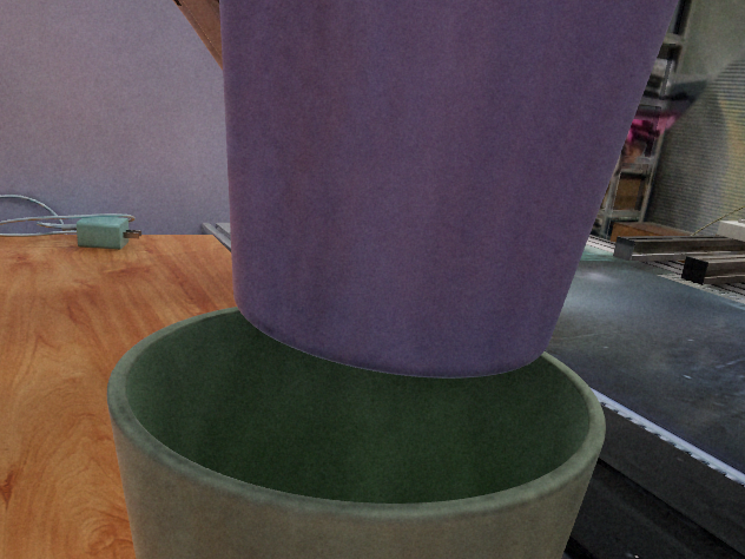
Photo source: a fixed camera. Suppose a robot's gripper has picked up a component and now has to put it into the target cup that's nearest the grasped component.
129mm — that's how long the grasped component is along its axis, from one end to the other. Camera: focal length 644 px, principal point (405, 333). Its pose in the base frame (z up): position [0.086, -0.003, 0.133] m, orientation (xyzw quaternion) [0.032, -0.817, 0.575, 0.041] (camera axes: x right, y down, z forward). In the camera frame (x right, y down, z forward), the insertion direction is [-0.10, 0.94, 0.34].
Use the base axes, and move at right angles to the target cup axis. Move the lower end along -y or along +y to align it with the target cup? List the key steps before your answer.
Move right ≈ -4.2 mm, along [-1.00, -0.01, 0.00]
Move to the far side ≈ -10.0 mm, along [0.01, -1.00, 0.00]
y: -4.2 × -0.01 + -10.0 × -1.0 = 10.0 mm
Final answer: +y

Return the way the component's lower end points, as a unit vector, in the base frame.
[0.05, -0.01, -1.00]

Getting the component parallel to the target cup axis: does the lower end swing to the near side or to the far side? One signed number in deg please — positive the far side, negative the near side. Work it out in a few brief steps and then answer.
If it were straight, the component would be seen about 72° from end-on
It's seen about 71° from end-on
Its top leans 72 - 71 = 1° to the near side, so its lower end points to the far side
Final answer: -1

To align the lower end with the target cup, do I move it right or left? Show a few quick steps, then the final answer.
Lower end at (392, 316), target cup at (365, 371)
Gap along the axis ≈ 8.0 mm
Pushed straight in, it lands at (388, 354)
Its miss has a component of 21.5 px right
Scale that way ≈ 5.16 px/mm
Offset = 21.5 / 5.16 = 4.2 mm
Final answer: Left

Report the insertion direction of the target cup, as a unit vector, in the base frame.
[0.00, 0.00, -1.00]

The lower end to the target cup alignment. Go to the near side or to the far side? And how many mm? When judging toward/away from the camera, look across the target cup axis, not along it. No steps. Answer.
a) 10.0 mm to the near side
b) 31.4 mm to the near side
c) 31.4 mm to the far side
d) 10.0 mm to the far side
a

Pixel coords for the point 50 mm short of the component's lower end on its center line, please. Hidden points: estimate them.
(436, 42)

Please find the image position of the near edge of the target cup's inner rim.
(347, 501)

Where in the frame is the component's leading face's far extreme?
(394, 276)

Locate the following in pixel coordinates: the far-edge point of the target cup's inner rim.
(374, 305)

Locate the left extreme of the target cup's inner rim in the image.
(140, 350)

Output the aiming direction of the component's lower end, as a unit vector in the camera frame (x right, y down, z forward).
[-0.16, 0.93, 0.34]

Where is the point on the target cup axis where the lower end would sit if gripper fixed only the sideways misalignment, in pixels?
(368, 331)
